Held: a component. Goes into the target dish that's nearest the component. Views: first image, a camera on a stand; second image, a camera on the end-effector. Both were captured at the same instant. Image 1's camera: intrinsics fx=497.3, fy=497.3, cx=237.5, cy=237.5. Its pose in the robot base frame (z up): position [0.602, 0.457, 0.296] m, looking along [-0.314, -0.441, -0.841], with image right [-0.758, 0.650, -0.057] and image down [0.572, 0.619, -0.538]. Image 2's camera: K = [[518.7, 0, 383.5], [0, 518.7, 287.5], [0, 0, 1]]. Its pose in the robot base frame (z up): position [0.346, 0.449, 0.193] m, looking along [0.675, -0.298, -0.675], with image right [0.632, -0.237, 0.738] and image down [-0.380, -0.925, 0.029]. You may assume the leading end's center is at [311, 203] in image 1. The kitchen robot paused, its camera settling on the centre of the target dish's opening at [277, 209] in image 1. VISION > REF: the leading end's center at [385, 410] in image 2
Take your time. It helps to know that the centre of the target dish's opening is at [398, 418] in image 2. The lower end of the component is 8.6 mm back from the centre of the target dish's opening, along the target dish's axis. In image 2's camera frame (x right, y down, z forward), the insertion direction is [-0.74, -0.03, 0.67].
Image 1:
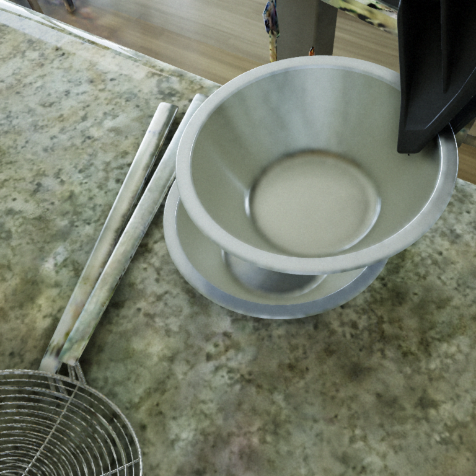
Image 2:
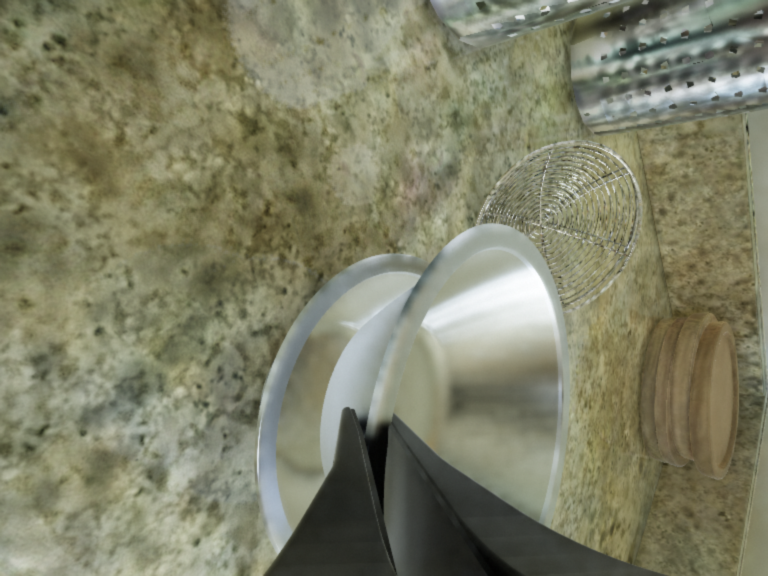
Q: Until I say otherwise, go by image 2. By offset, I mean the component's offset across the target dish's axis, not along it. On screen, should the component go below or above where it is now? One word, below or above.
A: below
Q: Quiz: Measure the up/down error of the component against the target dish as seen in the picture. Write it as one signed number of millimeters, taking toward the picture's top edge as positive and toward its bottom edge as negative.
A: +1.8 mm
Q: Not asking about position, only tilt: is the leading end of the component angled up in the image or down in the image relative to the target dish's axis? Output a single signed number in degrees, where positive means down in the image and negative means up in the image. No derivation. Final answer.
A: 1.5
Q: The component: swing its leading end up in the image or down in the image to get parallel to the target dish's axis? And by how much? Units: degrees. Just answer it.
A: up, 1.5°
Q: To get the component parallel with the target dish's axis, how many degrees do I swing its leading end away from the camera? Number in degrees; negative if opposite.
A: 4.4
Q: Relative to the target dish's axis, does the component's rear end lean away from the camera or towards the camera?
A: away
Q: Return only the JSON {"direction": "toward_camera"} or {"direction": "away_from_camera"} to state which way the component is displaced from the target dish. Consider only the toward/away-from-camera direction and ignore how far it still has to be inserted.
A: {"direction": "toward_camera"}
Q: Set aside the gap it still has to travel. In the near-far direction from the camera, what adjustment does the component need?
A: Move it farther from the camera.
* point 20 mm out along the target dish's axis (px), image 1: [278, 189]
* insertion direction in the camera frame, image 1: [0.06, 0.54, 0.84]
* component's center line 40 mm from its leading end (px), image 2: [477, 431]
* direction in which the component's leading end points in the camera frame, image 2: [-0.79, -0.03, 0.61]
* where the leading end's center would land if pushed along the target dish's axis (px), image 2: [369, 406]
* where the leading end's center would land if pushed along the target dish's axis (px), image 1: [310, 211]
